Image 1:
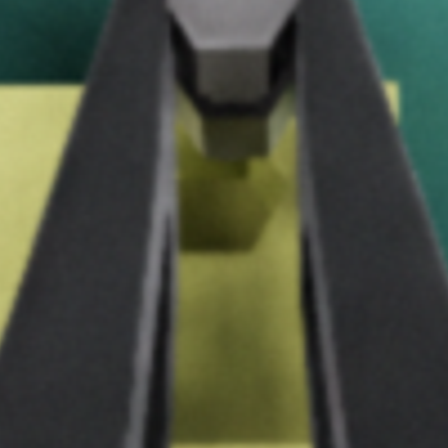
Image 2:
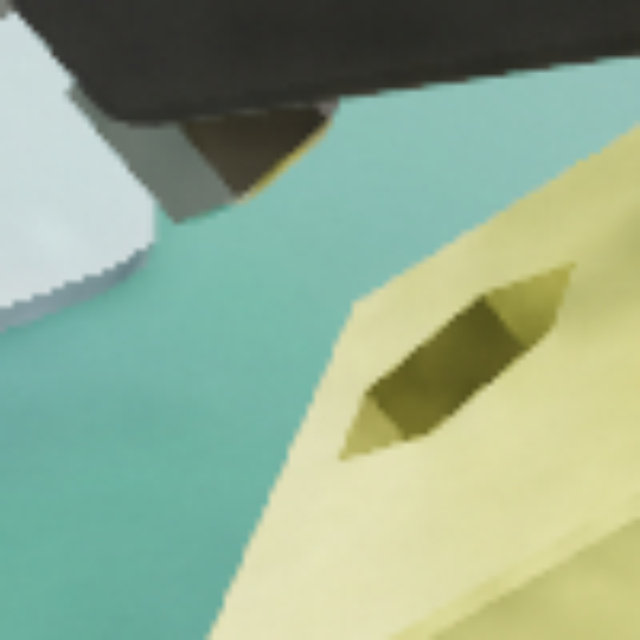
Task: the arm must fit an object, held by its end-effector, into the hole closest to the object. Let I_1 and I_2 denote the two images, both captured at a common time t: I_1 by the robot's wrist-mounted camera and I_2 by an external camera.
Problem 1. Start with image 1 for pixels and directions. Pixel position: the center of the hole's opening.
(211, 187)

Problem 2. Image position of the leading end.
(236, 112)

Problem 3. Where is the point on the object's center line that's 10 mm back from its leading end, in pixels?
(234, 54)

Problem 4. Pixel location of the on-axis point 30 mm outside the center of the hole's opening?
(204, 22)

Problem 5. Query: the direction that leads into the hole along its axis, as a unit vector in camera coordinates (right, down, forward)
[-0.01, 0.46, 0.89]

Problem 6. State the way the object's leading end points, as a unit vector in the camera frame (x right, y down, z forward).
[0.00, 0.46, 0.89]

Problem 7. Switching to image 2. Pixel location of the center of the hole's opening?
(455, 362)

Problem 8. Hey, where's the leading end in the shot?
(272, 159)

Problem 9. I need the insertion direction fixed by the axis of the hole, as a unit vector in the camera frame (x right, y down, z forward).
[0.60, 0.76, 0.24]

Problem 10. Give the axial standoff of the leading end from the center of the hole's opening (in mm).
11.4

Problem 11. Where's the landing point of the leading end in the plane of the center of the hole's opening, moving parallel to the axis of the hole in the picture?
(433, 358)

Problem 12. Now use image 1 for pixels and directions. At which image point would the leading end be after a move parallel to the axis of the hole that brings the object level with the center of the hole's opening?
(236, 168)

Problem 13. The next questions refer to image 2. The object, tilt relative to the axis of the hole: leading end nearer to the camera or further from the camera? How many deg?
0.4° further

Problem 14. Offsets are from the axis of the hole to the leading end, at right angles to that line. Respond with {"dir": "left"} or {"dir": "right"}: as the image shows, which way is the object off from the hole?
{"dir": "left"}

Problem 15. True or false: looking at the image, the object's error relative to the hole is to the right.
False

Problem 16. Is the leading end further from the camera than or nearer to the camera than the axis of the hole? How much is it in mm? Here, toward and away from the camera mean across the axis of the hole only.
2.7 mm further
